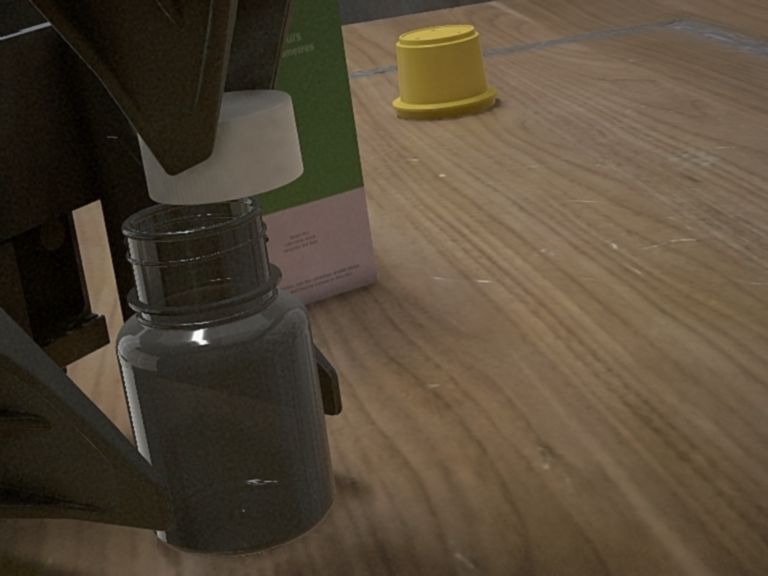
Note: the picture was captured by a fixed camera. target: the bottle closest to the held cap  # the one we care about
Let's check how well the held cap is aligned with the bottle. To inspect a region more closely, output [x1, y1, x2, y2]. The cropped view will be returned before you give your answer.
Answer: [90, 30, 450, 390]
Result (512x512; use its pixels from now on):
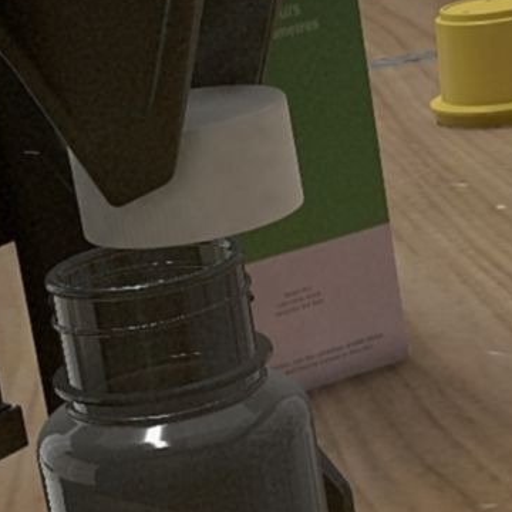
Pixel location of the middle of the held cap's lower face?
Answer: (194, 217)
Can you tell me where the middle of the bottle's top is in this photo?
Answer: (144, 260)
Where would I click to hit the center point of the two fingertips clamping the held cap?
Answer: (192, 155)
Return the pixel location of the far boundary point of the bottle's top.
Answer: (141, 236)
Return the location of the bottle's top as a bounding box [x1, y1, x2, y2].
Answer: [42, 231, 244, 290]
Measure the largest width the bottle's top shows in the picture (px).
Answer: 205
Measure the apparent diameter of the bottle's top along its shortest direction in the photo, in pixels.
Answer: 49
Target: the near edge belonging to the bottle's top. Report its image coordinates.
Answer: (147, 285)
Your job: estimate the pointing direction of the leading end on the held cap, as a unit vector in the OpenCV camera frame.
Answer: [0.15, 0.94, 0.30]
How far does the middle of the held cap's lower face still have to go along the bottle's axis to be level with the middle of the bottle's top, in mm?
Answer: 3.2 mm
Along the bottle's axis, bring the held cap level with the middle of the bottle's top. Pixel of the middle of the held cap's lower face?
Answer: (197, 235)
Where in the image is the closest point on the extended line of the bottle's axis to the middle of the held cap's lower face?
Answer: (141, 241)
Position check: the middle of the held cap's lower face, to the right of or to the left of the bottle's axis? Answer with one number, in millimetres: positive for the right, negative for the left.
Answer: +9.4
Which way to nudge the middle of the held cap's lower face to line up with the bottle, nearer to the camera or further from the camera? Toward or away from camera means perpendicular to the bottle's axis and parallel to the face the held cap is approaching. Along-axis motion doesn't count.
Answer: Nearer
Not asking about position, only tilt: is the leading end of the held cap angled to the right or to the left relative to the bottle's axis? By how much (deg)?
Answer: 1° right
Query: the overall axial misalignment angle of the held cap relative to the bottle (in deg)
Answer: 1
